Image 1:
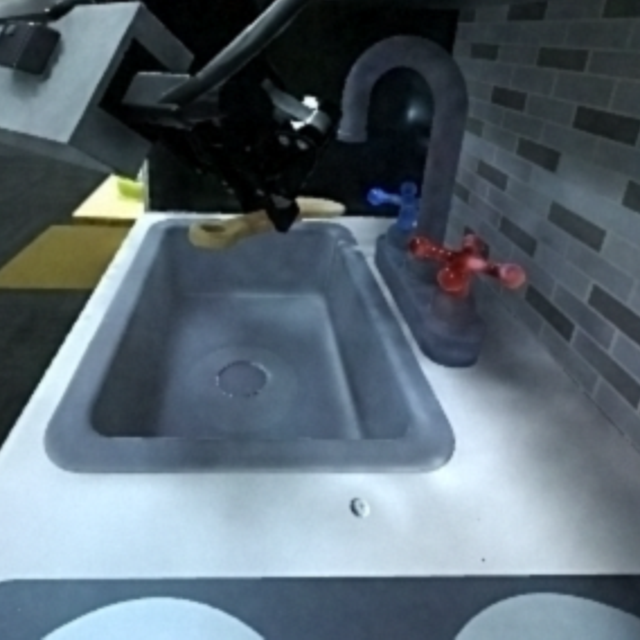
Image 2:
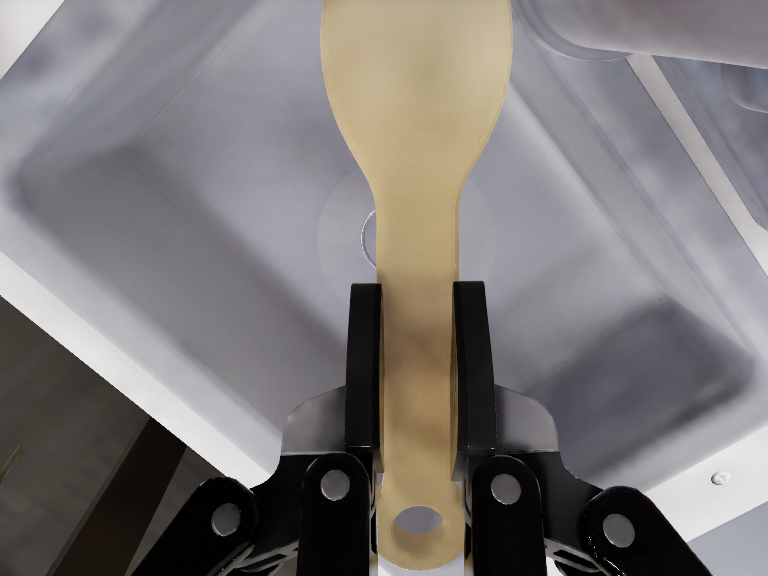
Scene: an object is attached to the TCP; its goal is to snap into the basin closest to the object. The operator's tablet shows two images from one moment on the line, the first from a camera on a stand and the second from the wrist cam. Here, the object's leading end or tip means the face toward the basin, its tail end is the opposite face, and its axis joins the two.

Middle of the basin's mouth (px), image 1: (251, 295)
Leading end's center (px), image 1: (278, 221)
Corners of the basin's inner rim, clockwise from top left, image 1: (165, 223), (335, 227), (427, 439), (73, 439)
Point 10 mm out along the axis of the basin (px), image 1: (252, 282)
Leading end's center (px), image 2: (414, 277)
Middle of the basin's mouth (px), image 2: (408, 292)
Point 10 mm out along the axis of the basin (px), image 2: (408, 305)
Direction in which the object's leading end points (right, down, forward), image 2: [0.03, -0.28, 0.96]
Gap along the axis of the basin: 46.8 mm
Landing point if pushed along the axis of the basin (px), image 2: (409, 218)
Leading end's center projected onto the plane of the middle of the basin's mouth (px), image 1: (275, 280)
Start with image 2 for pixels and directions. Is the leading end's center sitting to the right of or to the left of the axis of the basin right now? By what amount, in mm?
Right, 2.1 mm
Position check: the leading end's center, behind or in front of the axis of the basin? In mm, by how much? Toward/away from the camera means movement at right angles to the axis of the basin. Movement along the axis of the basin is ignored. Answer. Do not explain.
In front, 25.7 mm
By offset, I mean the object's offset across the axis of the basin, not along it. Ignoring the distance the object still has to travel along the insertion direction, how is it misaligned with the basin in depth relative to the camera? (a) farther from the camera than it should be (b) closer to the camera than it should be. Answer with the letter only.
b
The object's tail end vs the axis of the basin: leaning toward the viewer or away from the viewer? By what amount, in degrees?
Toward, 8 degrees
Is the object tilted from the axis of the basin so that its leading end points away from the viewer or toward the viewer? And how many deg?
Away, 8 degrees
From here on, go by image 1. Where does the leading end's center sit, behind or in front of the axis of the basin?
Behind
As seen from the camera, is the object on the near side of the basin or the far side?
far
